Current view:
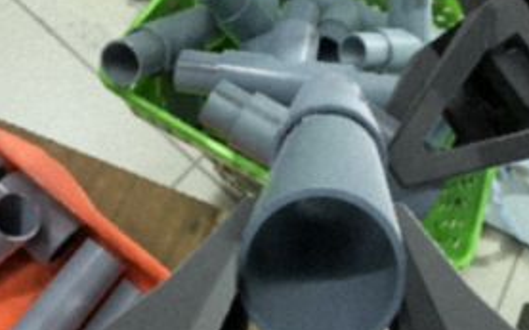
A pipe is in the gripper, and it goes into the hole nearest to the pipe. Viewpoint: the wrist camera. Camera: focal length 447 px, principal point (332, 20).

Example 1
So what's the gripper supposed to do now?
Shift the pipe 1.5 mm away from the camera. Then guide it straight in.
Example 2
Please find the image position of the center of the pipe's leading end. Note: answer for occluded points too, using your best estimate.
(328, 165)
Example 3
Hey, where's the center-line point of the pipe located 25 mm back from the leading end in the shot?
(326, 199)
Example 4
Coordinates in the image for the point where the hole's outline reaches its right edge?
(380, 164)
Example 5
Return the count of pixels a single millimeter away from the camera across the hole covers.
3.2
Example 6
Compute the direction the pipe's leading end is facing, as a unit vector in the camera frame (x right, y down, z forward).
[0.02, -0.01, 1.00]
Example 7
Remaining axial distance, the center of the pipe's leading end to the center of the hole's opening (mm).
7.1 mm
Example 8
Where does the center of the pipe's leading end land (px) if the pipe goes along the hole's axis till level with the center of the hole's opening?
(329, 158)
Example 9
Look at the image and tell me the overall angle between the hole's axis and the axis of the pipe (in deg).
2°
